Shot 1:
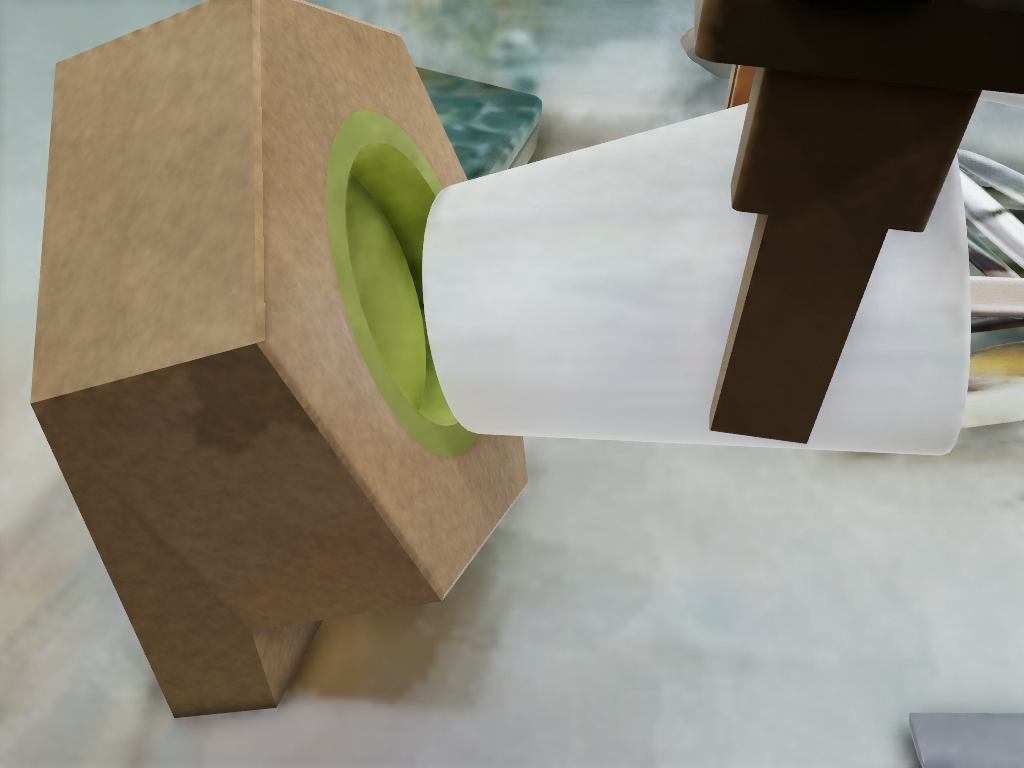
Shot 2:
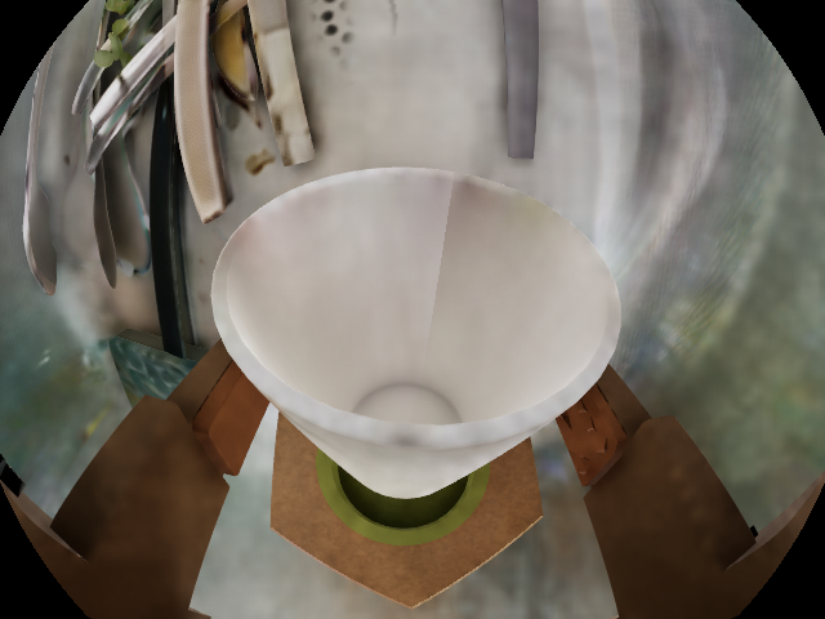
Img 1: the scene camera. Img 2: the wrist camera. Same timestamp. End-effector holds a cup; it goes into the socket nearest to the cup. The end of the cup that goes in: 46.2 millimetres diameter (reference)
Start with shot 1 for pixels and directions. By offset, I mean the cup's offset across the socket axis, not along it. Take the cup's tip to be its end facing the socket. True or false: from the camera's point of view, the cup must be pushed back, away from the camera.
False
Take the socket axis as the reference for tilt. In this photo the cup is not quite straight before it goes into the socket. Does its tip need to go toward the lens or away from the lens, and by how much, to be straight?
Away from the lens, 1.6°
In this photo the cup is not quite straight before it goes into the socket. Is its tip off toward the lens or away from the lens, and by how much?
Toward the lens, 1.6°
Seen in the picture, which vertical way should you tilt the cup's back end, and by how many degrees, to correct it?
Up, 7.9°
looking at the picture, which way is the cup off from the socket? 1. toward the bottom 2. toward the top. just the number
1
